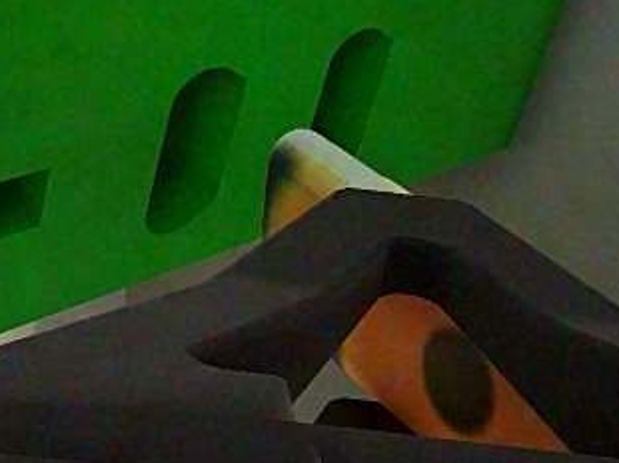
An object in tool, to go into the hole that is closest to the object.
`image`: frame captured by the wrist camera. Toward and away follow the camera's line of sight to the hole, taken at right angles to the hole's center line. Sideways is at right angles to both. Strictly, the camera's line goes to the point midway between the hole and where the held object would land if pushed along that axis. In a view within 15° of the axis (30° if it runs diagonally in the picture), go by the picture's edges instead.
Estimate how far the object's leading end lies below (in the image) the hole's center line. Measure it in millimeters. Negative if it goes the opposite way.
-2.2
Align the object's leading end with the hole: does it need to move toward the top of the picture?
no
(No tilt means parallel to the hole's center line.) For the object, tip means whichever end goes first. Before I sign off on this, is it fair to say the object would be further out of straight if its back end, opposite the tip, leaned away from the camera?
No
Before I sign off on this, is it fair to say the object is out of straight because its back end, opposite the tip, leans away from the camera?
No
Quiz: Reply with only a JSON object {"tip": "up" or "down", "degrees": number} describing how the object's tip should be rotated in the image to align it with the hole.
{"tip": "up", "degrees": 2.5}
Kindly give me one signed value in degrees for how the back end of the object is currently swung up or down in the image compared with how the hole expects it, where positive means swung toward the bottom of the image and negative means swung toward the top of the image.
-2.5°
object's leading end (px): [291, 212]
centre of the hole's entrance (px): [195, 151]
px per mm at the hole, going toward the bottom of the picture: 8.2
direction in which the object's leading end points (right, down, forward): [-0.56, -0.36, 0.75]
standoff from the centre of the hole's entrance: 15.2 mm
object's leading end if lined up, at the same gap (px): [275, 223]
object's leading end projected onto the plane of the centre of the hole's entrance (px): [210, 141]
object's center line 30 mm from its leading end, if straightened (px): [475, 374]
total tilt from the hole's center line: 16.3 degrees
